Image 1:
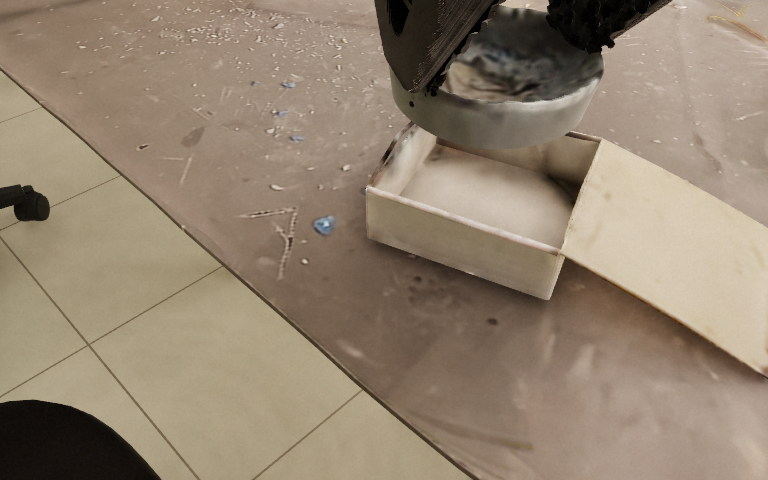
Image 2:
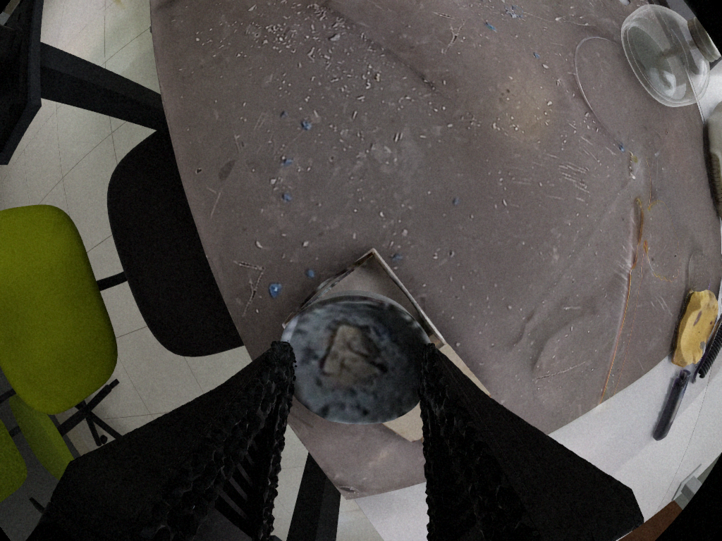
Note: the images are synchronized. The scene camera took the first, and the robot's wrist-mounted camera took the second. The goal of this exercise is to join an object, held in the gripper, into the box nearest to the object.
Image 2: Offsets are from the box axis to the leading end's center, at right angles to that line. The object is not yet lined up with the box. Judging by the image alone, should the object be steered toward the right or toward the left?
Toward the right
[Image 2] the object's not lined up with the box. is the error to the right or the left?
to the left
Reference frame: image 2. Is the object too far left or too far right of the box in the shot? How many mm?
Left, 3.0 mm
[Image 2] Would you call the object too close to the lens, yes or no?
Yes
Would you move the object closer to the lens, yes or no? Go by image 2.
No
